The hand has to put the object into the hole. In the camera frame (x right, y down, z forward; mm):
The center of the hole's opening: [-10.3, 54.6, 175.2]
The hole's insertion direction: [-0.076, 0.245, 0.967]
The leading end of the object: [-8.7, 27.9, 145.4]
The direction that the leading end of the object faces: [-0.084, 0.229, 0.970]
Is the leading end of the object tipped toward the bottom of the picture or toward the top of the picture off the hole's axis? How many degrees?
up, 1 deg
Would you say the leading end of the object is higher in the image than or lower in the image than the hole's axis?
higher
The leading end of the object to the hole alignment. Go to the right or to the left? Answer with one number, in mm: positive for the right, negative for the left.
1
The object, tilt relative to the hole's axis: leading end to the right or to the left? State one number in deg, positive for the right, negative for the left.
0
